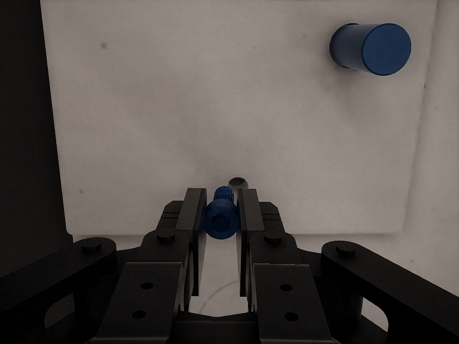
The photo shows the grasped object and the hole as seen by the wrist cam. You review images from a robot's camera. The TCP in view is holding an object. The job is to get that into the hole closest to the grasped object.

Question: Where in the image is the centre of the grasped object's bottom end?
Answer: (224, 195)

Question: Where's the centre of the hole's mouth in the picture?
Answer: (237, 187)

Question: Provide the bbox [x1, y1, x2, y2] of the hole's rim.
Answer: [227, 177, 248, 197]

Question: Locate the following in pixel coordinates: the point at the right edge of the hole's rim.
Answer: (248, 186)

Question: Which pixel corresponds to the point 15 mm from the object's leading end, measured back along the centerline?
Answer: (222, 209)

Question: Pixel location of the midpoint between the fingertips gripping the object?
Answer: (221, 220)

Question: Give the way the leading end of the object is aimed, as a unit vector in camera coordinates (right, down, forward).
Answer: [0.03, -0.29, 0.96]

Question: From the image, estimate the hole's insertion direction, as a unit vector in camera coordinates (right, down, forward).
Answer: [-0.04, -0.31, 0.95]

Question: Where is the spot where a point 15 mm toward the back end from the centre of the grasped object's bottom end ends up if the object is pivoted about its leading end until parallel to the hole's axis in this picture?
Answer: (225, 209)

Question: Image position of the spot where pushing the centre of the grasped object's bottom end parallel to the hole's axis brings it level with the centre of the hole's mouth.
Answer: (223, 187)

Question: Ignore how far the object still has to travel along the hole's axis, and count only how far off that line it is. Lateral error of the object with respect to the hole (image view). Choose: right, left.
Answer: Left

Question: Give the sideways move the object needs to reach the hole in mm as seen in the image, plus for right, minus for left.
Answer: +6.1 mm

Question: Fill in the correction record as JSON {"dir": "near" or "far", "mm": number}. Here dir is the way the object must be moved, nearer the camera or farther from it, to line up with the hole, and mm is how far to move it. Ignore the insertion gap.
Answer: {"dir": "far", "mm": 0.8}

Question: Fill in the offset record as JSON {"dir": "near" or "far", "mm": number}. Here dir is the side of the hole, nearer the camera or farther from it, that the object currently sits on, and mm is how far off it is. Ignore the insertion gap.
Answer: {"dir": "near", "mm": 0.8}

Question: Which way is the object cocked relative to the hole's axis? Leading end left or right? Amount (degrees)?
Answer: 3.7° right
